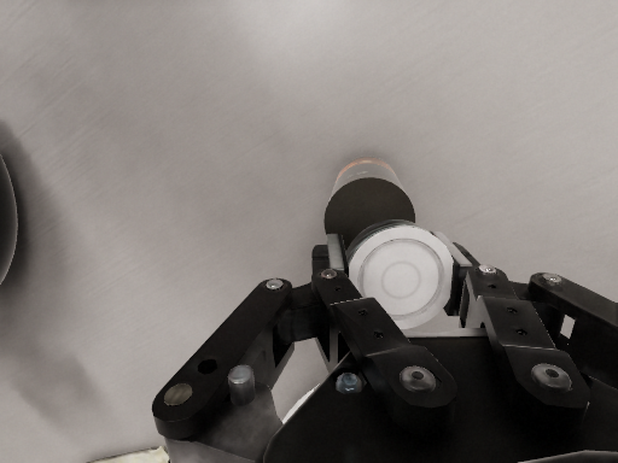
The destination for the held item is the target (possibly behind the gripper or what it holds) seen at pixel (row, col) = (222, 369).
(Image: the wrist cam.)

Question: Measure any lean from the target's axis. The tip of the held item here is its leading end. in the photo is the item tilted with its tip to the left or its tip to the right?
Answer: left

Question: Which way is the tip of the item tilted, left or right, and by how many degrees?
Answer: Left, 10 degrees

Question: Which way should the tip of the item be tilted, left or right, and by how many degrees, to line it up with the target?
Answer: Right, 10 degrees

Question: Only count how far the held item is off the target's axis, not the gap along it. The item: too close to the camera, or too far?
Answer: Too far

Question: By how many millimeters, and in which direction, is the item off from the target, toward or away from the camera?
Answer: 14.6 mm away from the camera

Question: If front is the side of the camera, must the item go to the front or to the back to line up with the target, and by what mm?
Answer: To the front, 14.6 mm.

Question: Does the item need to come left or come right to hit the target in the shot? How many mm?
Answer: Left, 7.0 mm
